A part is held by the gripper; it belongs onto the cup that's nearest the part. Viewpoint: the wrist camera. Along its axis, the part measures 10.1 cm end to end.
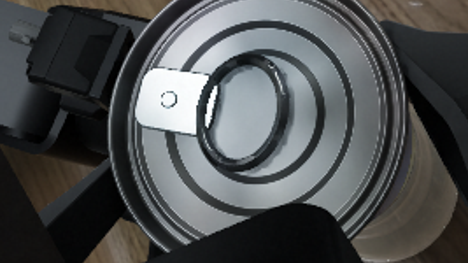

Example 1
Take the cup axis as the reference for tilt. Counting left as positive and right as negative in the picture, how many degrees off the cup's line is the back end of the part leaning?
-3°
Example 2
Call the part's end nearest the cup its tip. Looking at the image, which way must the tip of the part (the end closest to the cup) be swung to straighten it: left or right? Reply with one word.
right
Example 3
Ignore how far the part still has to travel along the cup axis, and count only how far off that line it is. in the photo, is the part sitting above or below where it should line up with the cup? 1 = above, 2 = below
1
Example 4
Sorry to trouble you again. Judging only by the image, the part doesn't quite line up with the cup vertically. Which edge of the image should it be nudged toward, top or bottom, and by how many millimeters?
Bottom, 1.7 mm
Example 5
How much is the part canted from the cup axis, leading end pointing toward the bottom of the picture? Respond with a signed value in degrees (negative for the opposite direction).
-6
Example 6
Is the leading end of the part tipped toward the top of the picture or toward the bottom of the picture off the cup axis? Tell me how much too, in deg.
6 degrees up
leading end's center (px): [334, 144]
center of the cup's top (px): [343, 151]
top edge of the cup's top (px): [343, 81]
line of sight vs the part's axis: 11 degrees
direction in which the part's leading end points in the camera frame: [0.16, 0.24, 0.96]
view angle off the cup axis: 15 degrees
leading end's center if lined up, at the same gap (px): [340, 148]
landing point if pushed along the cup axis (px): [338, 147]
